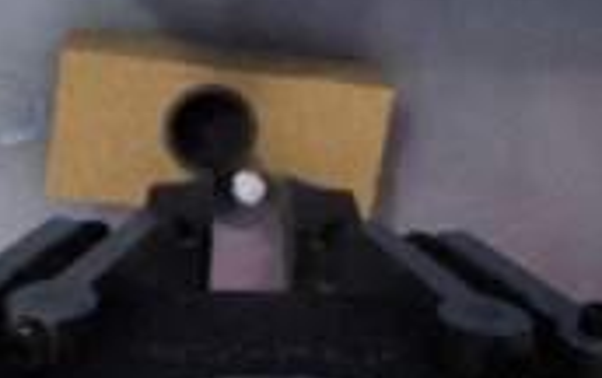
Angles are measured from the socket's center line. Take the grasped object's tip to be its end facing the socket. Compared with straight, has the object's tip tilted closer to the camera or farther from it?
Farther from the camera.
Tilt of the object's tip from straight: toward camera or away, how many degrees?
Away, 22°
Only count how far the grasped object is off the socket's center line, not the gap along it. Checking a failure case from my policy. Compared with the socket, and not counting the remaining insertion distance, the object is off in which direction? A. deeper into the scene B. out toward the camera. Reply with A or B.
A
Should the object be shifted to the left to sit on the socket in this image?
Yes
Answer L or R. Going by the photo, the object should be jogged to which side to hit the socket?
L
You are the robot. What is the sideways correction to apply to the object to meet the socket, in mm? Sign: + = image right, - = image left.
-3.4 mm
